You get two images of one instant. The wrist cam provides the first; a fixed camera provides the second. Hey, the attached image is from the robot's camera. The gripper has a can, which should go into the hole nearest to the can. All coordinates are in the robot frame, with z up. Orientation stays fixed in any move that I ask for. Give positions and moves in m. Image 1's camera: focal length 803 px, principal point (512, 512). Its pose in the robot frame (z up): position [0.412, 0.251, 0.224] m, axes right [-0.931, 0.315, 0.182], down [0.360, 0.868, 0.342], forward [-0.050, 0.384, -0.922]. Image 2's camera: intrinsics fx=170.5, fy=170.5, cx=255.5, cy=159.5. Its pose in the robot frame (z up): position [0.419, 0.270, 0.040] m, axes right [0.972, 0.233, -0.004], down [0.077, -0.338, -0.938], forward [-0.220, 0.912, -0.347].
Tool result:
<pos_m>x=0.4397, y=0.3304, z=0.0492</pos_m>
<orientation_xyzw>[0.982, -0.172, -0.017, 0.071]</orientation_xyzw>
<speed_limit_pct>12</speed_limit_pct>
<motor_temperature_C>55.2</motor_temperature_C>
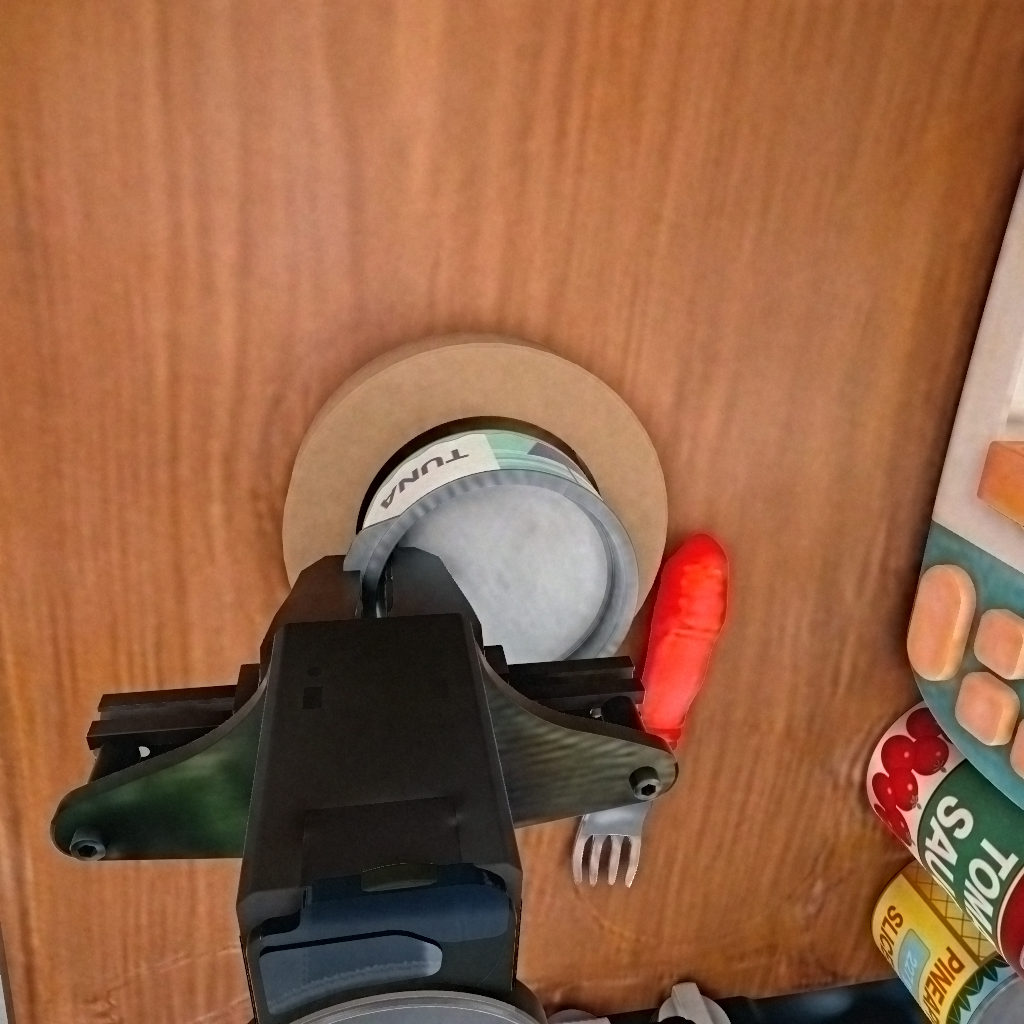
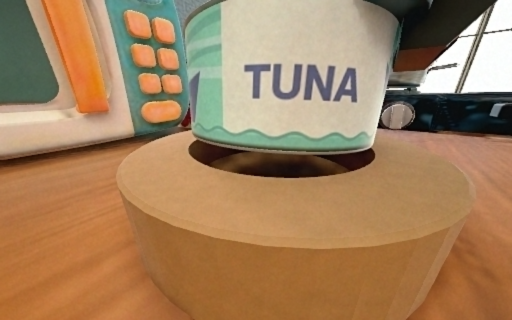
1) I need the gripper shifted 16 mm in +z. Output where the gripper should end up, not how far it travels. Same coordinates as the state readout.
x=0.4397, y=0.3304, z=0.0652
